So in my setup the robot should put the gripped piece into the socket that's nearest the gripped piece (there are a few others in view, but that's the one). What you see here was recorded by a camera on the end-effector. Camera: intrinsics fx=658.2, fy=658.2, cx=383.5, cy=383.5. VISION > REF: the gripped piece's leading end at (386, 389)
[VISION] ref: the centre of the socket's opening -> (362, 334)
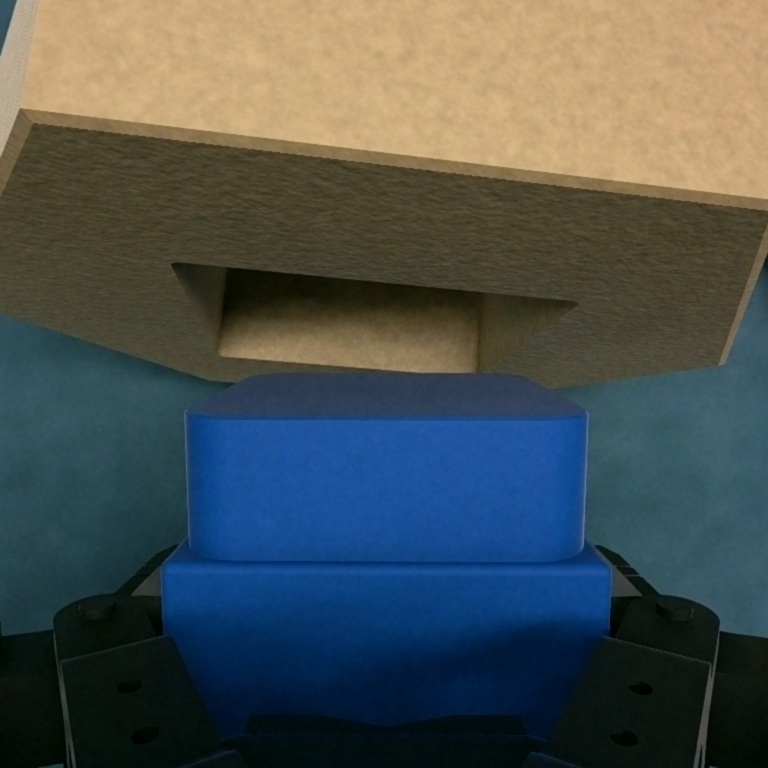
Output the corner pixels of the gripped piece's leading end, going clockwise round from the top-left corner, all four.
(167, 416), (256, 372), (519, 372), (604, 418)
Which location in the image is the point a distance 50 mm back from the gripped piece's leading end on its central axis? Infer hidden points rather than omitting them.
(386, 651)
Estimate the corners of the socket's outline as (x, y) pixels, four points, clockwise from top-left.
(169, 261), (582, 301), (476, 377), (218, 356)
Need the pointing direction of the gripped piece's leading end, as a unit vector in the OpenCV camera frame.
[0.00, -0.99, -0.12]
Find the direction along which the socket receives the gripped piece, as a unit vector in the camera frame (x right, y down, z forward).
[0.06, -0.98, 0.19]
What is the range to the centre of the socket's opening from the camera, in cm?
13.6 cm
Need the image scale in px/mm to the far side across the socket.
1.3
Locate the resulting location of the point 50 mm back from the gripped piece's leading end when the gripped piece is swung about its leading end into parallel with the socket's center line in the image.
(370, 686)
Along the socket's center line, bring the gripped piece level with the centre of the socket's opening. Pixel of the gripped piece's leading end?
(390, 315)
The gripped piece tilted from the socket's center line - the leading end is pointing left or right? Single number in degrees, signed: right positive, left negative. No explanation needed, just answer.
-3
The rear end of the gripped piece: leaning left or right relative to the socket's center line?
right
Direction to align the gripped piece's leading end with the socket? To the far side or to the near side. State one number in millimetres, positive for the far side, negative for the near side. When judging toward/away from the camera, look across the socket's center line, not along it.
14.5
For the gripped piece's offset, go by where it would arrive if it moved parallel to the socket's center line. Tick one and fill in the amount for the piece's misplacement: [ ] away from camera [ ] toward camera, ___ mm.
Toward camera, 14.5 mm
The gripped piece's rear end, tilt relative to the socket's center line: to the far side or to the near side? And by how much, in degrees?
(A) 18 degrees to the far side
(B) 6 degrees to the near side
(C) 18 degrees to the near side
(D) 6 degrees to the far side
A
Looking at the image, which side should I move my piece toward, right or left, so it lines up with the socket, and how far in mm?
Left, 5.2 mm
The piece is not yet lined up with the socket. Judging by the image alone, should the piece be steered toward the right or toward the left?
Toward the left
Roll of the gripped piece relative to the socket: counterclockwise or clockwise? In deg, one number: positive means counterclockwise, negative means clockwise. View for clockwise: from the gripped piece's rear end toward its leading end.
8
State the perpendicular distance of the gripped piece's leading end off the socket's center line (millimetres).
15.4 mm
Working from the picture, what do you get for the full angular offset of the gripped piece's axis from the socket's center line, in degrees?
18 degrees
